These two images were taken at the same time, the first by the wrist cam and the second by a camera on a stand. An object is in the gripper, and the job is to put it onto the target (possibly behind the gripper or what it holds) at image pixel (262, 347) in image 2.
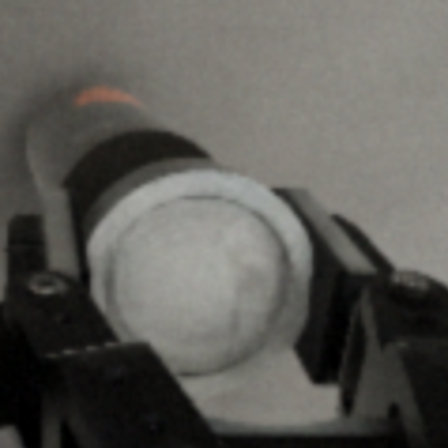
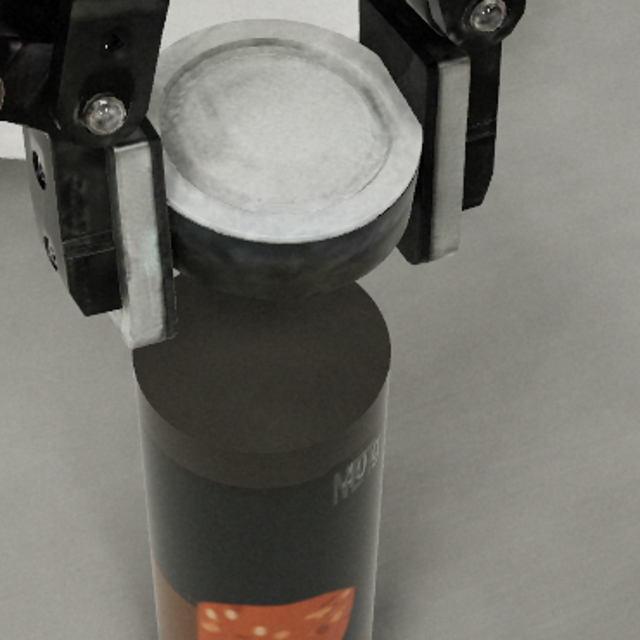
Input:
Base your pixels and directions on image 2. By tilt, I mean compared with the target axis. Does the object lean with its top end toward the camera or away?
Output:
toward

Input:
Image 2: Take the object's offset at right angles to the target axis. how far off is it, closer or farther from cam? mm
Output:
closer, 1.1 mm

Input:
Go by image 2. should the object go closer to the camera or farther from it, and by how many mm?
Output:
farther from the camera, 1.1 mm

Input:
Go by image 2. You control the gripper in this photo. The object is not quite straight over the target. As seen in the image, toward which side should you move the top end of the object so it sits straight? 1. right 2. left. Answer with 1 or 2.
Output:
2

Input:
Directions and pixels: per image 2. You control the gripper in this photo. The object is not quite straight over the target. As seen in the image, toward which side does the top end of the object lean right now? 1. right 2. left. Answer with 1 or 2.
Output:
1

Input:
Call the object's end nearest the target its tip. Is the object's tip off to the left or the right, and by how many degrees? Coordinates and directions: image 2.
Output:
The left, 4°

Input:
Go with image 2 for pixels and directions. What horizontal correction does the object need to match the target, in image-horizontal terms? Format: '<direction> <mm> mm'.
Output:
left 1.2 mm

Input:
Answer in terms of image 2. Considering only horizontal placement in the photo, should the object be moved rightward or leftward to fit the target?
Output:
It should be moved leftward.
